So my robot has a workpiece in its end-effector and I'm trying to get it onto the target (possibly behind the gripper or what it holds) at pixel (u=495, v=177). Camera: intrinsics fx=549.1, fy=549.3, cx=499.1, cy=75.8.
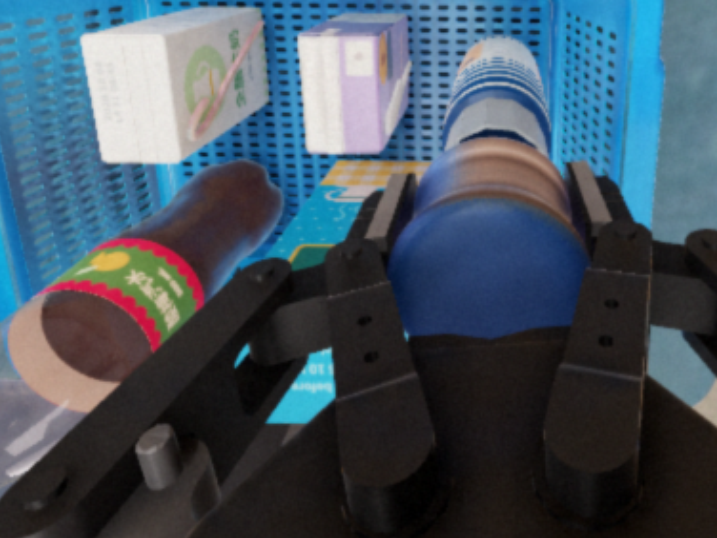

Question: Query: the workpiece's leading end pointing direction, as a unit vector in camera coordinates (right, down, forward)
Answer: [0.01, -0.29, 0.96]
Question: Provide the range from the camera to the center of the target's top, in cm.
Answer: 20.3 cm
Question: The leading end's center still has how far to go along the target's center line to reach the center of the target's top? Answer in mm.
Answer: 34 mm
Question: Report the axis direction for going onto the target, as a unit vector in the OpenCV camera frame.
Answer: [0.01, -0.24, 0.97]
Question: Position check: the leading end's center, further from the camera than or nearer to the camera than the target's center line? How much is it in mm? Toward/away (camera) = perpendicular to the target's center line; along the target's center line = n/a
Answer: 5 mm nearer
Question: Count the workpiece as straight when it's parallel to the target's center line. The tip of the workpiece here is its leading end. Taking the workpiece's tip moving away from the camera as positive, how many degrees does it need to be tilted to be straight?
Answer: 3°
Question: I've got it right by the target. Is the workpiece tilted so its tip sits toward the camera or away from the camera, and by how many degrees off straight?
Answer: Tip toward the camera, 3°
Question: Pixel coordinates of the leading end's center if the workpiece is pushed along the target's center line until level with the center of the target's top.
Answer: (494, 164)
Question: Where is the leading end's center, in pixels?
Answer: (492, 208)
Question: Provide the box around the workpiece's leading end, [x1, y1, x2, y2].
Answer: [415, 137, 570, 274]
